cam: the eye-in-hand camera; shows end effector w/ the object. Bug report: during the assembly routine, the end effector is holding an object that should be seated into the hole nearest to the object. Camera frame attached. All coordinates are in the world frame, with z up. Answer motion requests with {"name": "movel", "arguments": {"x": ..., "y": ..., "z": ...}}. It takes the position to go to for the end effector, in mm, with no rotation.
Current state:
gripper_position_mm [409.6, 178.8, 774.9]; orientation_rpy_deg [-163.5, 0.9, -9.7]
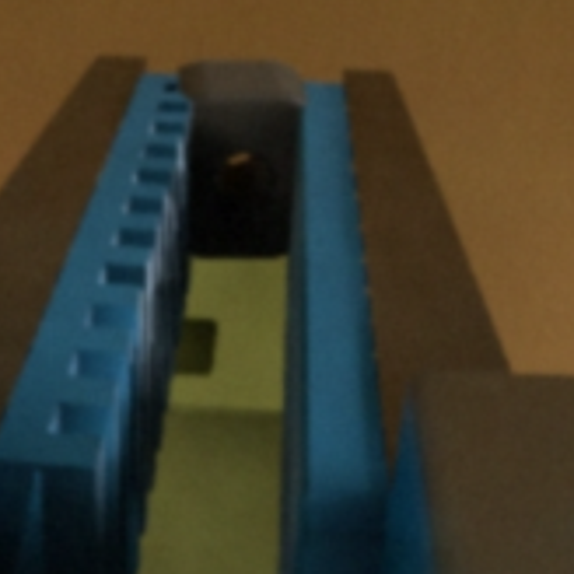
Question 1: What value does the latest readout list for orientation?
[-163.5, 0.9, -9.7]
